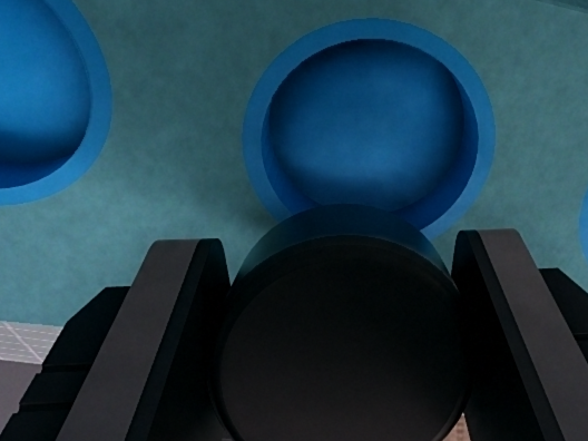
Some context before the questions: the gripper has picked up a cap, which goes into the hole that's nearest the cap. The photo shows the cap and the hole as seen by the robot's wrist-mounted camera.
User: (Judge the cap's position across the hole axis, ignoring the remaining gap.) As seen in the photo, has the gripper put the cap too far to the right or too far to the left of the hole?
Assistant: It has put it too far to the left.
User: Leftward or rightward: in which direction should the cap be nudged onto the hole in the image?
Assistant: Rightward
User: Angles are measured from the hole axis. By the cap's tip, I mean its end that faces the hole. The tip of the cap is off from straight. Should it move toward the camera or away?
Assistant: toward
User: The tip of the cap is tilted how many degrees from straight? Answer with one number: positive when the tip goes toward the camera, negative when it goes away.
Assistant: -14.5°
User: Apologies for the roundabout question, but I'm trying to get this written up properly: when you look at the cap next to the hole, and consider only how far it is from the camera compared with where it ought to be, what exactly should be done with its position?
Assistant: Move it closer to the camera
